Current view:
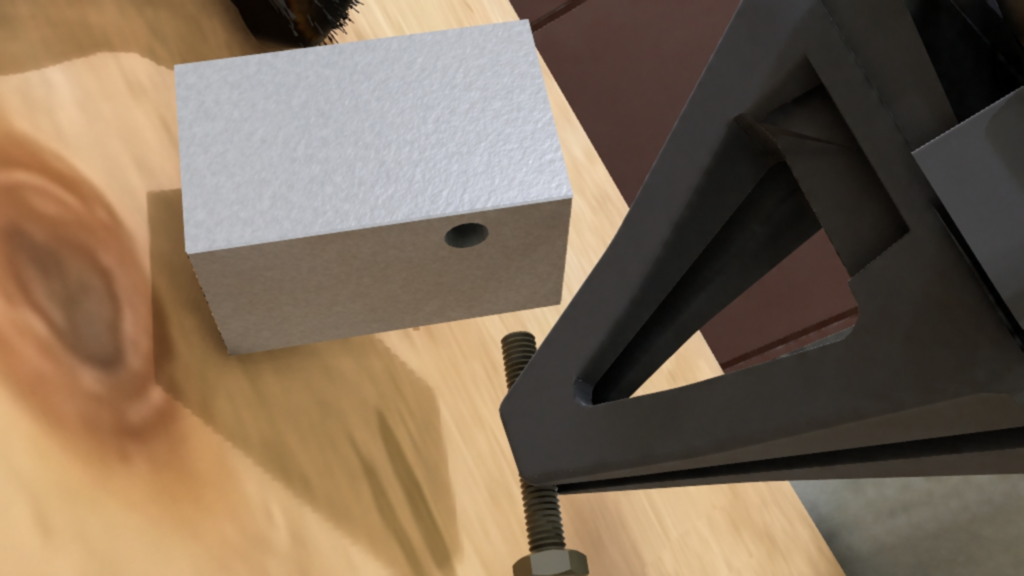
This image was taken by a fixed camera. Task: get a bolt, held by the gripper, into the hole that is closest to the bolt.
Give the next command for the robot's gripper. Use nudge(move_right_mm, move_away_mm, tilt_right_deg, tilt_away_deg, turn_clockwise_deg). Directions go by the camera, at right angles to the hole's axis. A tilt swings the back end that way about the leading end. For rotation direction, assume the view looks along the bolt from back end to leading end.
nudge(-5.0, -0.2, 4, -3, 0)
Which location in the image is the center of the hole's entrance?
(466, 235)
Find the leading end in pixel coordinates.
(517, 337)
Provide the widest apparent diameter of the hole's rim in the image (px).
46 px
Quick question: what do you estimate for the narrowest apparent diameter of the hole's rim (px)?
24 px
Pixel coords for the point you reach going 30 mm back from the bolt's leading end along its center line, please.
(542, 512)
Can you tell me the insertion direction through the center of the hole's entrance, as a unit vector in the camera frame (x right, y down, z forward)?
[-0.18, -0.86, 0.48]
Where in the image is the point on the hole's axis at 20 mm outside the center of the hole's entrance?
(486, 335)
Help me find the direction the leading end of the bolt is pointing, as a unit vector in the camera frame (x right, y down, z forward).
[-0.13, -0.89, 0.44]
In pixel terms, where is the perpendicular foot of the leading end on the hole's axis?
(487, 343)
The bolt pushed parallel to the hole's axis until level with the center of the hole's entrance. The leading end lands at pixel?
(494, 230)
